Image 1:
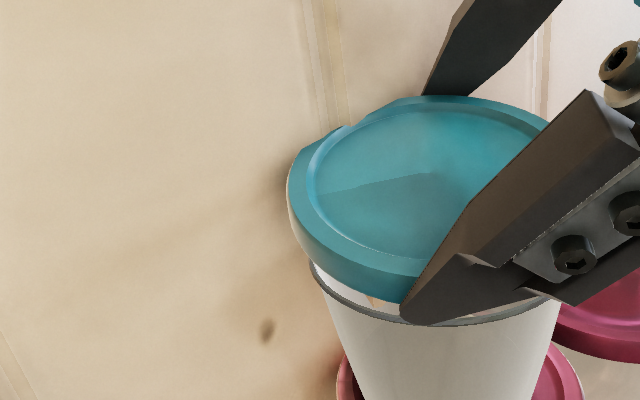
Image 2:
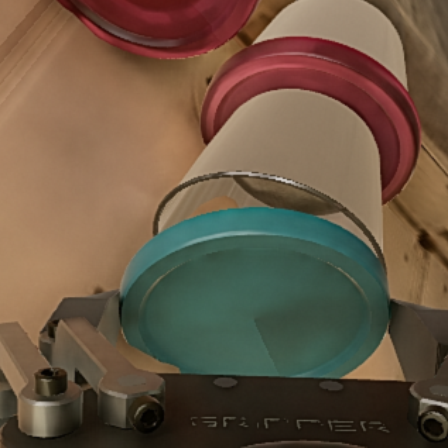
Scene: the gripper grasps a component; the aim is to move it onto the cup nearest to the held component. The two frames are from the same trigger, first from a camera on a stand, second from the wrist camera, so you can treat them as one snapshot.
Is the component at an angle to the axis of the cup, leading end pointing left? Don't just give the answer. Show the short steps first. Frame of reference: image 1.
Leading end at (429, 190)
10 mm back along its center line: (430, 162)
If it were straight, that would be at (427, 157)
The difference has a component of 2.1 px right
At about 3.75 px/mm, that's 2.1 / 3.75 = 0.6 mm
Its tail end leans asin(0.6 / 10) = 3° that way, so its leading end points left
=> yes
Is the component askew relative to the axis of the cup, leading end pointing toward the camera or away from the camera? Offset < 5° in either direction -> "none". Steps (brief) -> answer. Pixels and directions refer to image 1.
Leading end at (429, 190)
10 mm back along its center line: (430, 162)
If it were straight, that would be at (427, 157)
The difference has a component of 3.5 px toward the camera
At about 1.27 px/mm, that's 3.5 / 1.27 = 2.8 mm
Its tail end leans asin(2.8 / 10) = 16° that way, so its leading end points away from the camera
=> away
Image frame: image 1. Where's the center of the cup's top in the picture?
(433, 238)
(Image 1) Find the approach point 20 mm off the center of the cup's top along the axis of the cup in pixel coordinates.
(430, 176)
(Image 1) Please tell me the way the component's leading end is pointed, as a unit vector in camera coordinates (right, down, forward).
[0.14, 0.75, 0.64]
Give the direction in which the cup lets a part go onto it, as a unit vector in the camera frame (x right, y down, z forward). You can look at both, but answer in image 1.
[0.15, 0.90, 0.40]
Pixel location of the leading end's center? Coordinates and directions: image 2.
(253, 302)
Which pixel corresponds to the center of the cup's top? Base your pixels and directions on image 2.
(264, 261)
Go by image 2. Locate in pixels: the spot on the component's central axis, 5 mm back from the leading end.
(253, 315)
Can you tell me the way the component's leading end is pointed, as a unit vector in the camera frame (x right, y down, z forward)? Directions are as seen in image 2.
[0.01, -0.68, 0.73]
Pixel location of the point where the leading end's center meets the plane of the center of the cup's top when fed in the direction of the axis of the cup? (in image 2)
(266, 262)
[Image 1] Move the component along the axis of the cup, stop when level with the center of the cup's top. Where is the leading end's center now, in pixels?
(432, 239)
